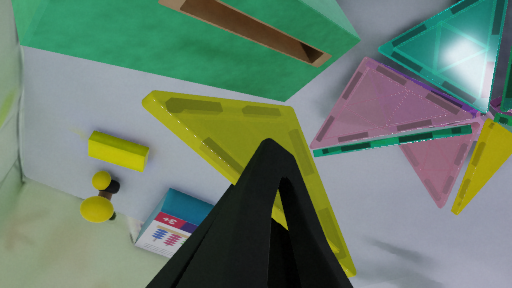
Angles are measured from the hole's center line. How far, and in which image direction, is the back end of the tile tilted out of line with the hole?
5° to the left
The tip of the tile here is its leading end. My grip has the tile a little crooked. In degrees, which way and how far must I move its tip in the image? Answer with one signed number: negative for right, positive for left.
5°
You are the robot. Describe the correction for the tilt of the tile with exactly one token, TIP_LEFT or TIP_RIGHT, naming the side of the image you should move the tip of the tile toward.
TIP_LEFT
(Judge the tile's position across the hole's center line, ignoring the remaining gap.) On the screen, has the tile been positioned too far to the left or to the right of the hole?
It has been positioned too far to the left.
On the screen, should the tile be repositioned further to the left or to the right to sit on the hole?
It should be repositioned further to the right.
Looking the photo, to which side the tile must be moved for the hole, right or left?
Right
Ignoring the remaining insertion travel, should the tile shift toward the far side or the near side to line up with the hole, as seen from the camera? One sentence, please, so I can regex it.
It should shift toward the near side.
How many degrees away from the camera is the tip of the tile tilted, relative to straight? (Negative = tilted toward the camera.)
-7°
